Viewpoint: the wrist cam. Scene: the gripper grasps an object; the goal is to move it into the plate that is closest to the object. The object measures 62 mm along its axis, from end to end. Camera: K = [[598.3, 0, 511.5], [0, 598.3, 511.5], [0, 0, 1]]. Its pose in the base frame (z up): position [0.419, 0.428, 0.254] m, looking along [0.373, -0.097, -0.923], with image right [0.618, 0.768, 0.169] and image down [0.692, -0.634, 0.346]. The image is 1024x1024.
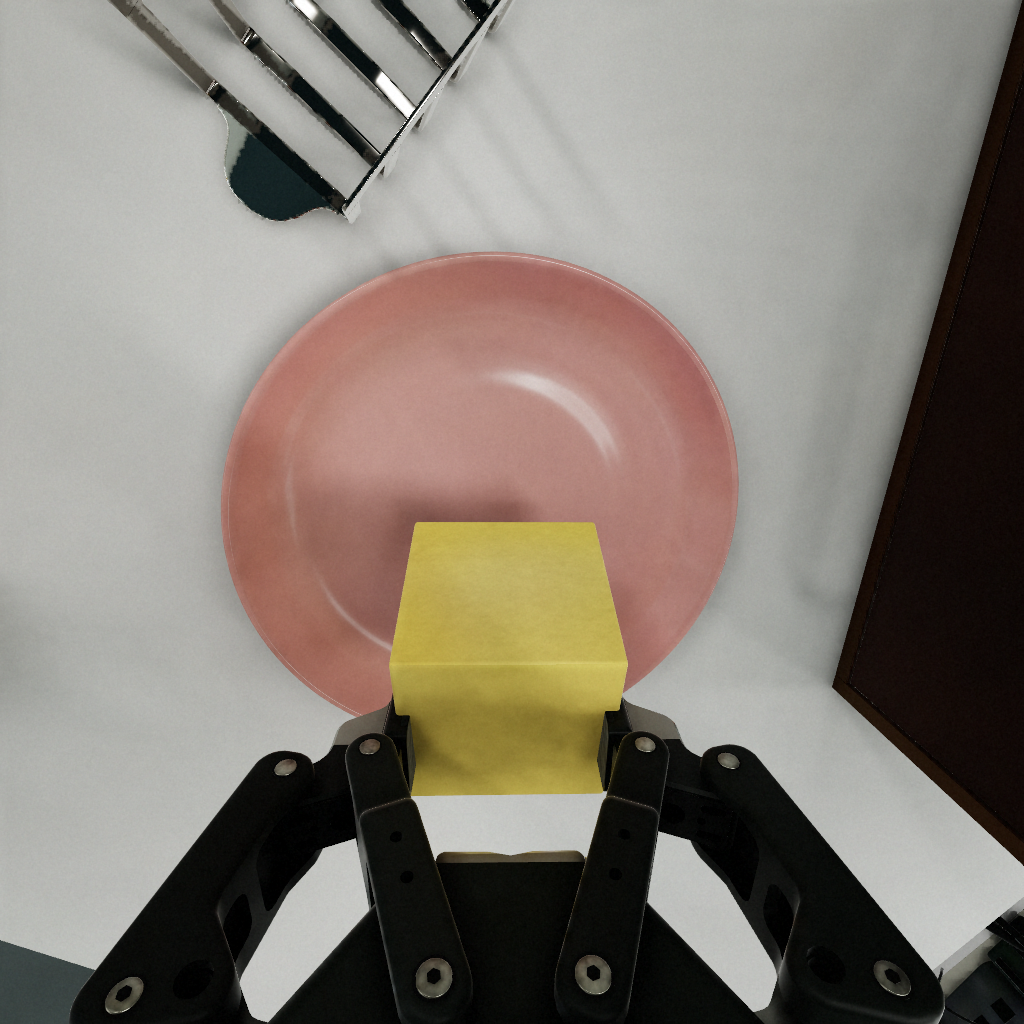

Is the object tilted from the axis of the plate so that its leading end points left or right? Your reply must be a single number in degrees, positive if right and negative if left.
+12
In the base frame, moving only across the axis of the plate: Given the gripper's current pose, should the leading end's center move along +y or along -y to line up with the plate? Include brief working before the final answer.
Move right ≈ 4.8 mm, along [0.36, 0.93, 0.00]
Move farther from the camera ≈ -12.6 mm, along [0.93, -0.36, 0.00]
y: 4.8 × 0.93 + -12.6 × -0.36 = 9.0 mm
=> +y
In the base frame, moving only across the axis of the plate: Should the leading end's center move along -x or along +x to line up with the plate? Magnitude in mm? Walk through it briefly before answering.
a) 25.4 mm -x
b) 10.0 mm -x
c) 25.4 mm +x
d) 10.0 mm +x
Move right ≈ 4.8 mm, along [0.36, 0.93, 0.00]
Move farther from the camera ≈ -12.6 mm, along [0.93, -0.36, 0.00]
x: 4.8 × 0.36 + -12.6 × 0.93 = -10.0 mm
=> b
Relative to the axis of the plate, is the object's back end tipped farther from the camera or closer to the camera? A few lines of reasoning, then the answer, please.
Leading end at (504, 587)
50 mm back along its center line: (506, 702)
If it were straight, that would be at (531, 668)
The difference has a component of 27.0 px farther from the camera
At about 2.85 px/mm, that's 27.0 / 2.85 = 9.5 mm
Its back end leans asin(9.5 / 50) = 11° that way, so its leading end points closer to the camera
=> farther
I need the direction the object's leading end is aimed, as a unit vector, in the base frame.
[-0.10, 0.26, -0.96]
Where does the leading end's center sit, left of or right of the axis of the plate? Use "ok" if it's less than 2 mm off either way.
left
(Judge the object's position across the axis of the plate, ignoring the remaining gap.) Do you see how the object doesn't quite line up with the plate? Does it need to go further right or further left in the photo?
It needs to go further right.
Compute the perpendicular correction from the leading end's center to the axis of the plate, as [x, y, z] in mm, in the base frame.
[-10.0, 9.0, 0.0]
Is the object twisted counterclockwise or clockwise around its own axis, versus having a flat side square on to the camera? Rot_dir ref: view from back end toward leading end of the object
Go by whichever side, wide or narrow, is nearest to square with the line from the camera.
clockwise
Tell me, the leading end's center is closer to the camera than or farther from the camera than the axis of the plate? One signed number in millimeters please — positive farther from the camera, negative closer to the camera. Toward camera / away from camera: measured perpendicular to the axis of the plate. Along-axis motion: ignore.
+12.6
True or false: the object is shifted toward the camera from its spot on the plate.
False
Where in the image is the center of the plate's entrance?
(498, 532)
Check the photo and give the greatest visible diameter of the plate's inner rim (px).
508
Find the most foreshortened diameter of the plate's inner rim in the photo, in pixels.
468
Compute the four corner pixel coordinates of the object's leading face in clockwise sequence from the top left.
(414, 520), (594, 520), (580, 643), (425, 644)
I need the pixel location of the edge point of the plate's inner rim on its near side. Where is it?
(405, 275)
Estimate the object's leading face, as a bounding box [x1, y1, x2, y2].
[414, 520, 594, 644]
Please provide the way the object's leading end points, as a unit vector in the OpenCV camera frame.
[-0.03, -0.57, 0.82]
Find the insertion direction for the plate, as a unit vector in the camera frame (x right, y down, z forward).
[-0.17, -0.35, 0.92]
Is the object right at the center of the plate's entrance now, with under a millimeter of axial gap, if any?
no
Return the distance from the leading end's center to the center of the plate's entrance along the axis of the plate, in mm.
18.9
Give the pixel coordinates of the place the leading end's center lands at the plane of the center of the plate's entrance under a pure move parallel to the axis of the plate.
(496, 564)
